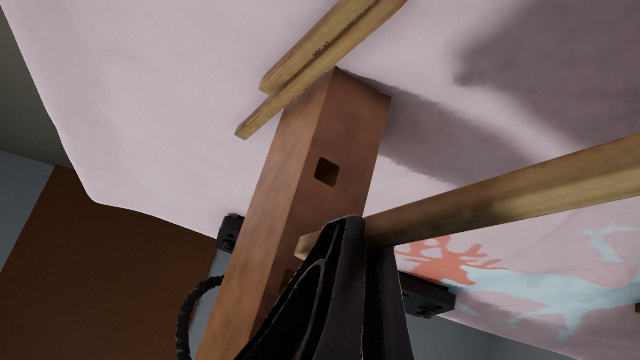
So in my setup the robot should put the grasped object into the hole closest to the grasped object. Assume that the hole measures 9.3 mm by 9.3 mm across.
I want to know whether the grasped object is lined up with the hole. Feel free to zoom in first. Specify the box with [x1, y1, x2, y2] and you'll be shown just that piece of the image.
[220, 170, 370, 320]
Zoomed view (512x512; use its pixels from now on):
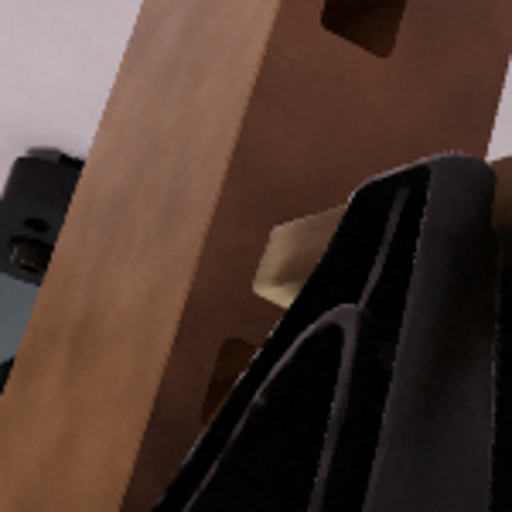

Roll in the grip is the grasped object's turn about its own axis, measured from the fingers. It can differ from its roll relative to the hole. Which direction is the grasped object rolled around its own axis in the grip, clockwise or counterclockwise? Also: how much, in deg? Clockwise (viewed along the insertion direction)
clockwise, 2°

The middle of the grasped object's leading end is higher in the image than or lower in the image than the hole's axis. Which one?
higher

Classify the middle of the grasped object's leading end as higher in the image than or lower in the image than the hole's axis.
higher

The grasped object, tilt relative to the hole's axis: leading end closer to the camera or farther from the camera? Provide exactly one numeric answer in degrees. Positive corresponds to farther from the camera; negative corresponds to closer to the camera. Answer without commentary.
0

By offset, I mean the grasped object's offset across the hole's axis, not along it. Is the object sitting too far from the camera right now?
No

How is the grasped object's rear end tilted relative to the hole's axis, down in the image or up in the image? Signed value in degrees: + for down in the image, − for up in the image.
1

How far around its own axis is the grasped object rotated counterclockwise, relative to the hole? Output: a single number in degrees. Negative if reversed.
-3
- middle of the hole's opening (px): (251, 394)
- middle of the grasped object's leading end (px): (288, 273)
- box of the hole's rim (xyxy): [196, 332, 304, 457]

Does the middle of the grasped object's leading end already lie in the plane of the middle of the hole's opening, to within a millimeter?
no
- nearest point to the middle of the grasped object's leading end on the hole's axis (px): (341, 378)
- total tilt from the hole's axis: 1°
